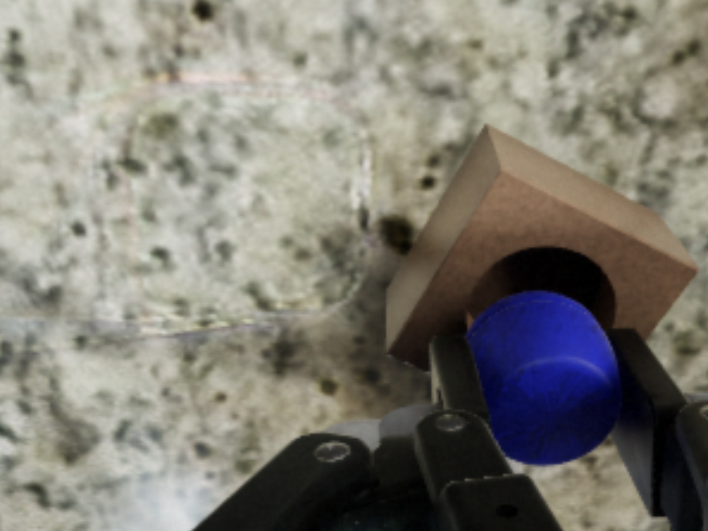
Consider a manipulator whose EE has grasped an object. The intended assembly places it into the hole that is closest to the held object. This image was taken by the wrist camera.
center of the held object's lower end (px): (530, 347)
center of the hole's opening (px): (541, 313)
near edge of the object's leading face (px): (512, 290)
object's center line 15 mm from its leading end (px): (542, 389)
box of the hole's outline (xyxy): [466, 246, 616, 376]
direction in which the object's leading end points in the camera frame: [-0.02, -0.43, 0.90]
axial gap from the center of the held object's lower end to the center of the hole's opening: 3 mm
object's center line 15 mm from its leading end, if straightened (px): (542, 388)
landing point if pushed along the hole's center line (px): (528, 341)

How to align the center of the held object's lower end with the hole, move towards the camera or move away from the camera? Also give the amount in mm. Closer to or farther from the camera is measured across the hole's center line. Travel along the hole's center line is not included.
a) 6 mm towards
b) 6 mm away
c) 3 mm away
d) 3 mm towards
a

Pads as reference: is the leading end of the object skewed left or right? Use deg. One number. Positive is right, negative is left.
1
